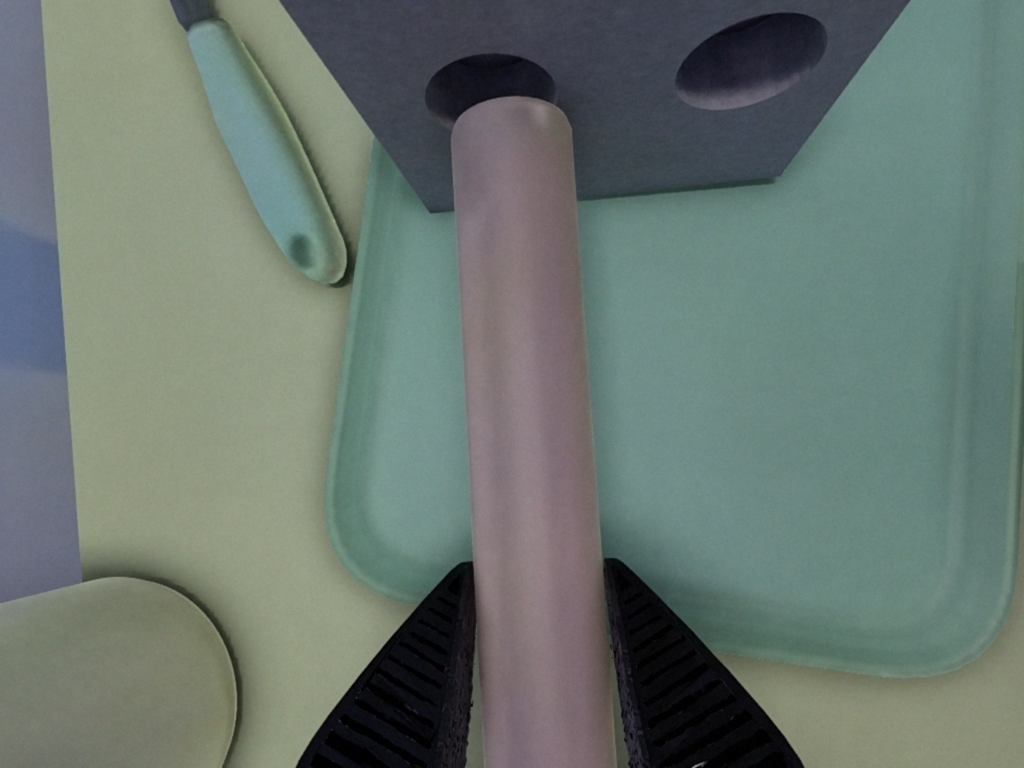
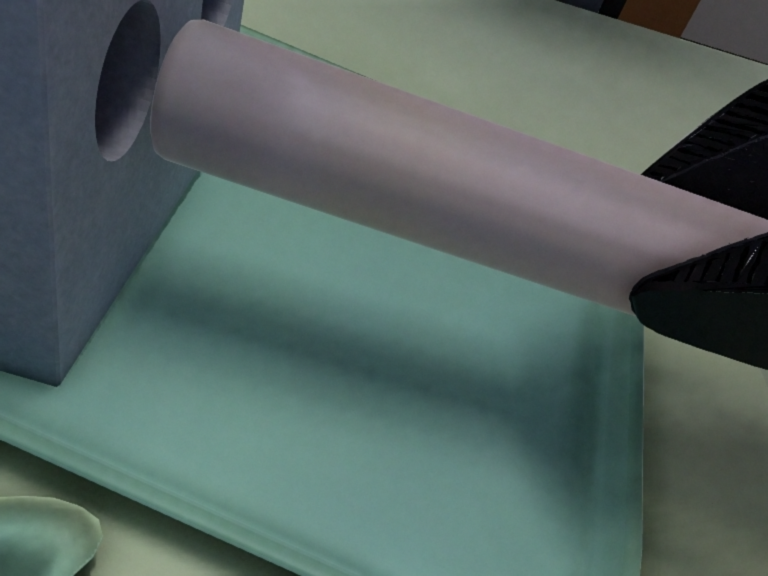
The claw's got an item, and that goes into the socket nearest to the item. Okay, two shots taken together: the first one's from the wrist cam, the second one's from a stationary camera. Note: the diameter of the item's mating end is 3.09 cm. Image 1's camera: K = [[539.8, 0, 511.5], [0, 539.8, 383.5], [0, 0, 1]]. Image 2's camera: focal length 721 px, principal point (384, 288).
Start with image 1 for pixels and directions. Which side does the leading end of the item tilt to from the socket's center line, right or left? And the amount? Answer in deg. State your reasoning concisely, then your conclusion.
Leading end at (510, 128)
50 mm back along its center line: (523, 324)
If it were straight, that would be at (520, 324)
The difference has a component of 2.2 px right
At about 4.12 px/mm, that's 2.2 / 4.12 = 0.5 mm
Its back end leans asin(0.5 / 50) = 1° that way, so its leading end points left
=> Left, 1°
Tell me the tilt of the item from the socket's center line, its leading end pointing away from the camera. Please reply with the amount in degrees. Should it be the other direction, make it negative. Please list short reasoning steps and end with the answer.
If it were straight, the item would be seen about 59° from end-on
It's seen about 60° from end-on
Its back end leans 60 - 59 = 1° away from the camera, so its leading end points towards the camera
=> -1
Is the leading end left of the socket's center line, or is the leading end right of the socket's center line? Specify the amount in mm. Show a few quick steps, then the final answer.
Leading end at (510, 128), socket at (491, 101)
Gap along the axis ≈ 7.5 mm
Pushed straight in, it lands at (509, 100)
Its miss has a component of 17.8 px right
Scale that way ≈ 3.96 px/mm
Offset = 17.8 / 3.96 = 4.5 mm
=> Right, 4.5 mm
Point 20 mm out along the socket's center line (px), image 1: (495, 177)
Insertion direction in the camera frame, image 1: [-0.05, -0.99, 0.10]
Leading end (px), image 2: (172, 87)
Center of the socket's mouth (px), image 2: (130, 83)
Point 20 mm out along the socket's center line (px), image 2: (222, 113)
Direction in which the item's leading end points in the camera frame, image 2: [-0.95, -0.31, -0.09]
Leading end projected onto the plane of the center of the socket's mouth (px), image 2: (138, 76)
